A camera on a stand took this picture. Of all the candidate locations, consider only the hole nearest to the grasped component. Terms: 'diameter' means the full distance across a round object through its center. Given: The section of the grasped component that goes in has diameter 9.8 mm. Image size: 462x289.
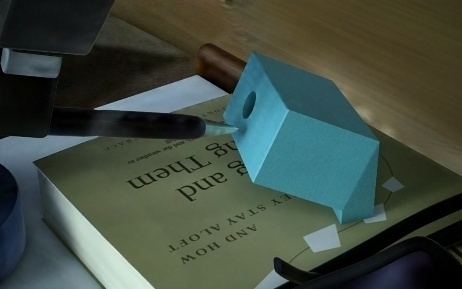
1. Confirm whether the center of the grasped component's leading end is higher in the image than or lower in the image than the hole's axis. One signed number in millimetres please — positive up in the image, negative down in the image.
-10
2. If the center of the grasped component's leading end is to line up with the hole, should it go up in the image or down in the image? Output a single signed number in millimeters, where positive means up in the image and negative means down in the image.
10
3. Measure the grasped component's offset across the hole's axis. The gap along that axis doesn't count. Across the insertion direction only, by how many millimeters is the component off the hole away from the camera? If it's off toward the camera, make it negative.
-7 mm
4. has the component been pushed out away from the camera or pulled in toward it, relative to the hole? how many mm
pulled in toward the camera, 7 mm
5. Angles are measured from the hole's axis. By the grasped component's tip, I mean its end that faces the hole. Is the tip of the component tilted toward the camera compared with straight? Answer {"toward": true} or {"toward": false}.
{"toward": false}
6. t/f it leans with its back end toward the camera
true
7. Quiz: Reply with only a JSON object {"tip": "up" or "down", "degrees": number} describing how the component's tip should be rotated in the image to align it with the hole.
{"tip": "down", "degrees": 15}
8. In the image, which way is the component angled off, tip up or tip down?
Tip up
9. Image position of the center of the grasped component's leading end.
[239, 129]
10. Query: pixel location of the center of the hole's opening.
[249, 105]
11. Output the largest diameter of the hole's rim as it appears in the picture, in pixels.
30 px
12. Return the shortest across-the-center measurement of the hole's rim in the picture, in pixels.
10 px
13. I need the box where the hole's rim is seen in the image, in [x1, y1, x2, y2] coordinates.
[242, 90, 256, 119]
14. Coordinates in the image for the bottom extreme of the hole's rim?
[244, 119]
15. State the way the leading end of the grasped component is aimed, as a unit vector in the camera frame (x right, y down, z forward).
[0.93, 0.04, 0.35]
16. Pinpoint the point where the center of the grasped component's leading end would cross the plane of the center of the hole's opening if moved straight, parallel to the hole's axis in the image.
[246, 131]
